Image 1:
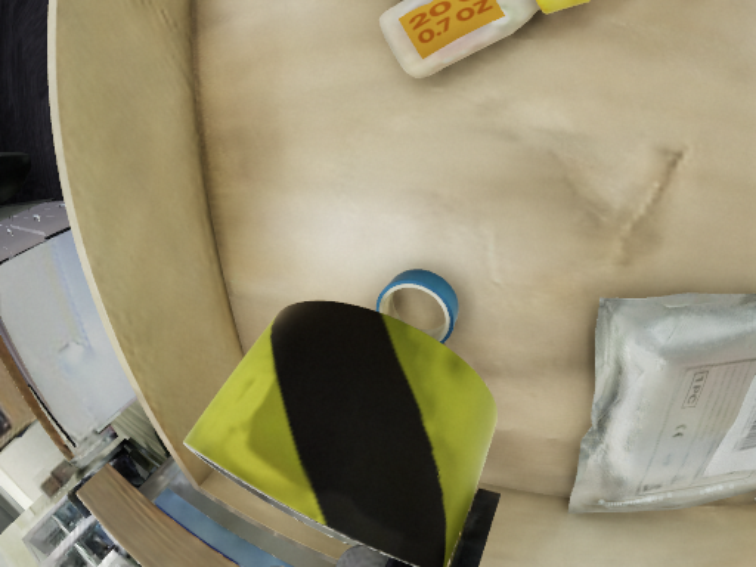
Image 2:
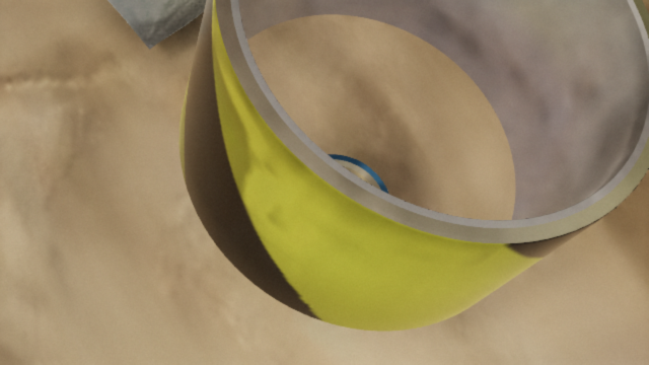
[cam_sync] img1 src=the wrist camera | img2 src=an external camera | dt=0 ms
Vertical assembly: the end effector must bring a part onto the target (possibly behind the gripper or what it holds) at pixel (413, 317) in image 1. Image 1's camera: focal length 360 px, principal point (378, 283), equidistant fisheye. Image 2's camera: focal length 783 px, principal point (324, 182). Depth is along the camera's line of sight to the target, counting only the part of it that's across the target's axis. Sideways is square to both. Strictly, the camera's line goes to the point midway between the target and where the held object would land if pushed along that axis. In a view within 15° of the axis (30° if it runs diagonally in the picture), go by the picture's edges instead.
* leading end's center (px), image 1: (376, 388)
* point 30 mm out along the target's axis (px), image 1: (387, 359)
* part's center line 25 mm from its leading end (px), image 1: (345, 448)
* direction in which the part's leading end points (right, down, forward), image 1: [0.40, -0.65, 0.64]
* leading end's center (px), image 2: (364, 151)
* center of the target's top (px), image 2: (330, 211)
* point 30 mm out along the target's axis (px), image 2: (331, 173)
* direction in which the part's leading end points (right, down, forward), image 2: [-0.27, 0.42, 0.87]
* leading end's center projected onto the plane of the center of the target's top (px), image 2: (357, 201)
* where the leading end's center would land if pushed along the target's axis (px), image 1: (410, 332)
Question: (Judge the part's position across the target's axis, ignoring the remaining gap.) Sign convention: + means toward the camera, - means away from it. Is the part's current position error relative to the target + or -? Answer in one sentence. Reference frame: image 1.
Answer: The error is -.
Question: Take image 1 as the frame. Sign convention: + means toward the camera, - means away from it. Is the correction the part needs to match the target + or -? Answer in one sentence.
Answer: The correction is +.
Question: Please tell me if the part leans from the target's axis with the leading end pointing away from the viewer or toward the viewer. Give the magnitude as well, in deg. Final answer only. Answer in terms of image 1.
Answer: 16° toward
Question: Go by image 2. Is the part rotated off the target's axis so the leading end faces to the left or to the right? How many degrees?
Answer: 15° left
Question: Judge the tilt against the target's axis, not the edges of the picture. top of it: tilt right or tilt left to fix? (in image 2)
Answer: left
